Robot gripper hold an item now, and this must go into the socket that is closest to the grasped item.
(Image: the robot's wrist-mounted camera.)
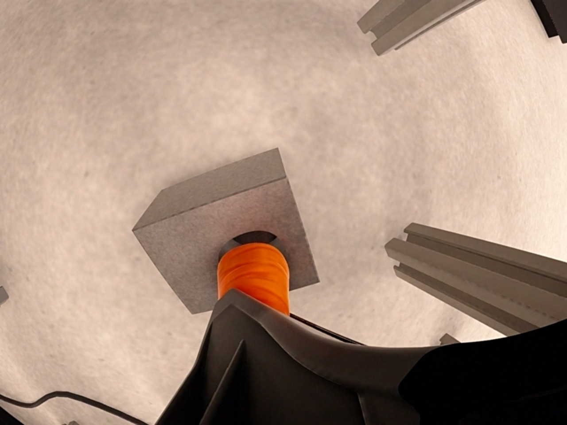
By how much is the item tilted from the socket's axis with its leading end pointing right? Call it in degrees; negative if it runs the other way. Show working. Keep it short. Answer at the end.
Leading end at (253, 268)
10 mm back along its center line: (252, 285)
If it were straight, that would be at (253, 284)
The difference has a component of 0.4 px left
At about 2.42 px/mm, that's 0.4 / 2.42 = 0.2 mm
Its tail end leans asin(0.2 / 10) = 1° that way, so its leading end points right
=> 1
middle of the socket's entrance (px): (253, 260)
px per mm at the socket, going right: 2.2
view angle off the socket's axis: 39°
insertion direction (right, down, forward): [-0.09, -0.47, 0.88]
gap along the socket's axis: 5.8 mm
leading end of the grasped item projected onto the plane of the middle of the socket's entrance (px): (253, 260)
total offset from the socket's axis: 0.3 mm
